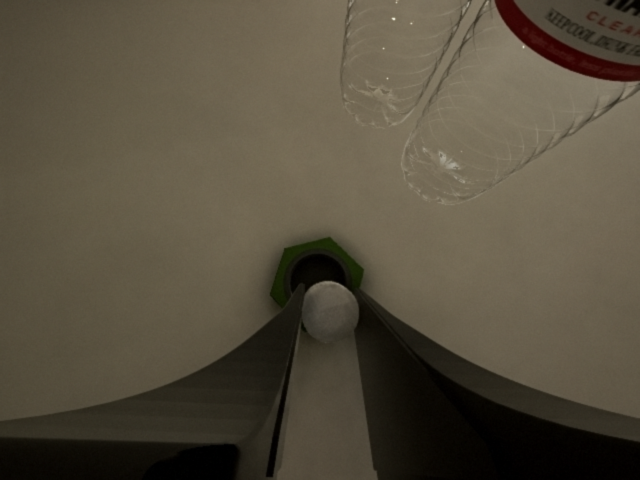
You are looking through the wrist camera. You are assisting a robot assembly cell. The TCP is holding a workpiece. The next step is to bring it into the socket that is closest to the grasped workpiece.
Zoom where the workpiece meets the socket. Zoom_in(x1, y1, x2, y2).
zoom_in(250, 190, 440, 380)
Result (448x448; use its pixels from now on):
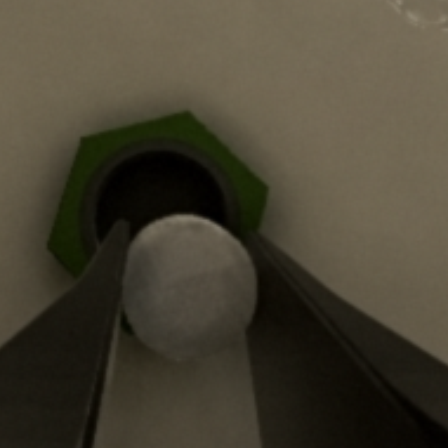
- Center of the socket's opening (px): [159, 216]
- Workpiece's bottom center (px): [183, 277]
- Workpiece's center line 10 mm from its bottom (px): [188, 287]
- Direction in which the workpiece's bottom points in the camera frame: [-0.07, 0.09, 0.99]
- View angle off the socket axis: 6°
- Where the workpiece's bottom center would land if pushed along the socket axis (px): [181, 277]
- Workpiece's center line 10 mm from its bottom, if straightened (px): [185, 278]

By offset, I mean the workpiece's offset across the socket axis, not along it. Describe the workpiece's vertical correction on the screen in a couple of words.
Move it up

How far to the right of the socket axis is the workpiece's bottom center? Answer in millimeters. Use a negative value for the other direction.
5.3

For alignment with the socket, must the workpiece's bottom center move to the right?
No

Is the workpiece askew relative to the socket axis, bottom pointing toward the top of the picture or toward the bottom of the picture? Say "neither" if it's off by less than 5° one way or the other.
Up

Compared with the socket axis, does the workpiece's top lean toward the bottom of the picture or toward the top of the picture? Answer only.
Down
